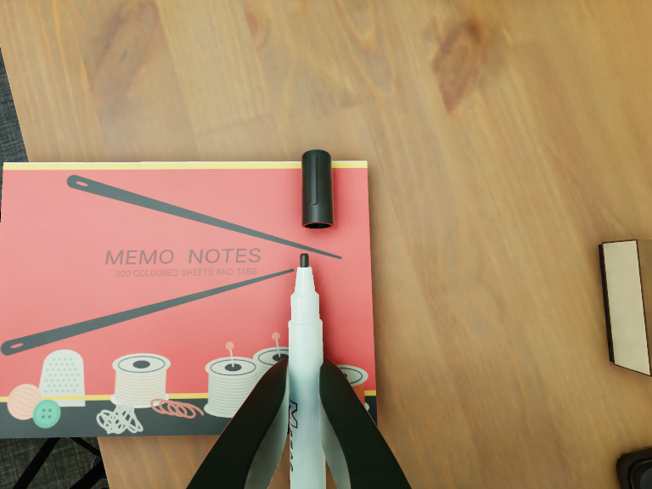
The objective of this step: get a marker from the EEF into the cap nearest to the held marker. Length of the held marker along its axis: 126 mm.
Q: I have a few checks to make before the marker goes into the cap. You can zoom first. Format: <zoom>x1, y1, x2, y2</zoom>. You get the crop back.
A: <zoom>220, 170, 380, 330</zoom>
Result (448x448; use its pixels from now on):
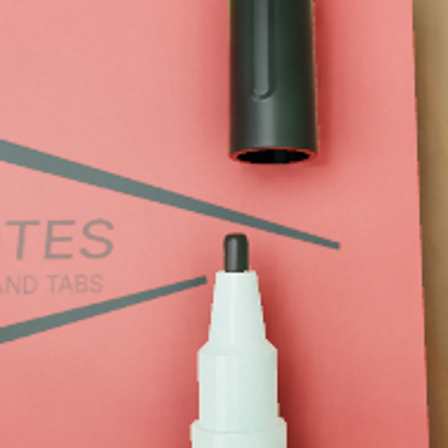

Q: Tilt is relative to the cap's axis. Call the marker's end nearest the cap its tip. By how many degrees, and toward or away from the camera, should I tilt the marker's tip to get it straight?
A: 6 degrees, away from the camera.

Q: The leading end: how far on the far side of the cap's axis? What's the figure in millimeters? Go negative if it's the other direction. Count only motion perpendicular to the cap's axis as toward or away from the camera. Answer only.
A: -8.1

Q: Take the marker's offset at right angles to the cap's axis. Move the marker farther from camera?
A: Yes
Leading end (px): [235, 233]
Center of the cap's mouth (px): [273, 156]
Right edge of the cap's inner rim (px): [310, 156]
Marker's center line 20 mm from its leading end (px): [237, 363]
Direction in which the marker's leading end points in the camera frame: [-0.02, -1.00, 0.03]

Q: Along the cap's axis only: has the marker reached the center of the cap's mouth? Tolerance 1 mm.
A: No
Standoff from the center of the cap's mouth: 13.6 mm
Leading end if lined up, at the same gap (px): [275, 237]
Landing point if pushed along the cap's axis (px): [234, 147]
